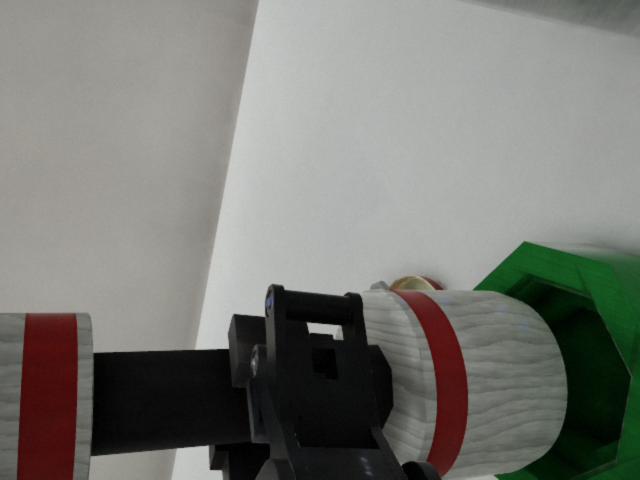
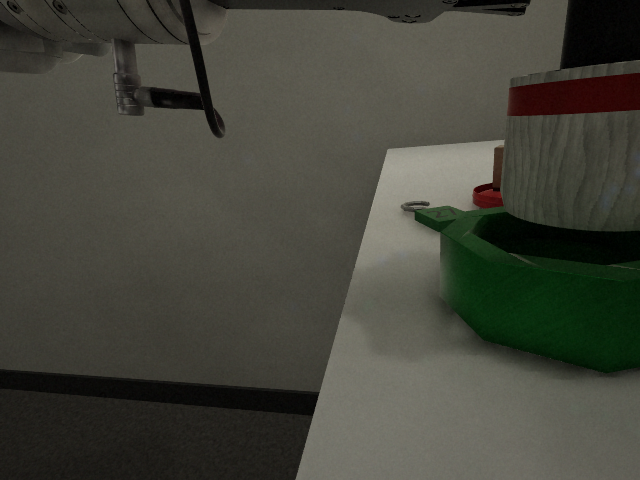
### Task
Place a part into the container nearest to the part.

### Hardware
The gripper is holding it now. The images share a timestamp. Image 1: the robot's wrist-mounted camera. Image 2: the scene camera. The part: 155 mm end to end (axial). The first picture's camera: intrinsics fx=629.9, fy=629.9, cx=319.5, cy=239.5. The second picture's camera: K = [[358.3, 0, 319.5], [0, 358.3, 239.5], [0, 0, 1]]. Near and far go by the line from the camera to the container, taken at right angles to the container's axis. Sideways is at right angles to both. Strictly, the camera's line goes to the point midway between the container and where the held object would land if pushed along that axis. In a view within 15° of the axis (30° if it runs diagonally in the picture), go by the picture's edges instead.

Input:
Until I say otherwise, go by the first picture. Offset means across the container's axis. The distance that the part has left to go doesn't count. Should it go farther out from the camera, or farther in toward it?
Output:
Farther in toward the camera, 8.5 mm.

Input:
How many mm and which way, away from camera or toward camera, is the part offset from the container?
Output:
8.5 mm away from the camera.

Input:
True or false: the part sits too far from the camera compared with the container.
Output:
True

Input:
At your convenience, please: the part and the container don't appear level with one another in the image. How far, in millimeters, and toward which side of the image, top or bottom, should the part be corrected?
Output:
Toward the bottom, 0.8 mm
